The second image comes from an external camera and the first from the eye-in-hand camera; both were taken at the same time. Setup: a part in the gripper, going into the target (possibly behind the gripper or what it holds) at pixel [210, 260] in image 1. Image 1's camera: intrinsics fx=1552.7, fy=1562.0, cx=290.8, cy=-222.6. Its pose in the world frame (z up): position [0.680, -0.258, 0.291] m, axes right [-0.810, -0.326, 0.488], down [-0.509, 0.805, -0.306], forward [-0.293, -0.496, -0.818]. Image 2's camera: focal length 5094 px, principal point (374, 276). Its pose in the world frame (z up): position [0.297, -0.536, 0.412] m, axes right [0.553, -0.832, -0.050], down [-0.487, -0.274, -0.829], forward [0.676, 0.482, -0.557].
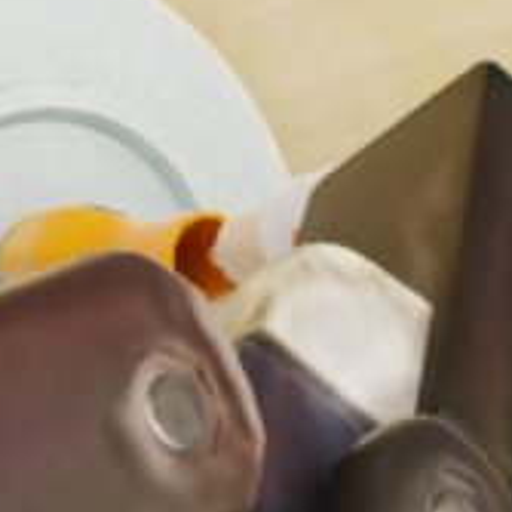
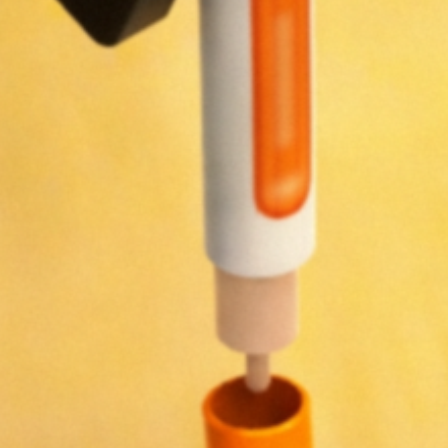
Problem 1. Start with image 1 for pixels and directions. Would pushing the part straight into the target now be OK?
Not yet. Swing the part's back end 3 degrees toward the bottom of the picture and 3 degrees toward the viewer, pivoting on its leading end. Then slide it straight in.

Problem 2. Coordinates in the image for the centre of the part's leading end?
(214, 257)

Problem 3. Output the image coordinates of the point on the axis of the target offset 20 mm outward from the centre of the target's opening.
(300, 249)

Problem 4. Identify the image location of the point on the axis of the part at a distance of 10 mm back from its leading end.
(261, 246)

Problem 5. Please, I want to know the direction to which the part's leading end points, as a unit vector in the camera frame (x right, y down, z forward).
[-0.53, 0.35, 0.77]

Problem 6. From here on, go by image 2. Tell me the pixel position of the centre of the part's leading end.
(258, 389)

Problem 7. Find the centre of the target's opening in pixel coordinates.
(256, 402)

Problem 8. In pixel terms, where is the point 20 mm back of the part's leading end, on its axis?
(254, 220)

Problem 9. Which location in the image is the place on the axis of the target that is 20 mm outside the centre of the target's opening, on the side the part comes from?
(242, 226)

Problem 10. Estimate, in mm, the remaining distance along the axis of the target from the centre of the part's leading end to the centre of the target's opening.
1.4 mm

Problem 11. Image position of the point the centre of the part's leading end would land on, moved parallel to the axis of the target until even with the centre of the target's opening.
(259, 401)

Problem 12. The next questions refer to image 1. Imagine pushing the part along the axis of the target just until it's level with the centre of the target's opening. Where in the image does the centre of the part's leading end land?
(208, 257)
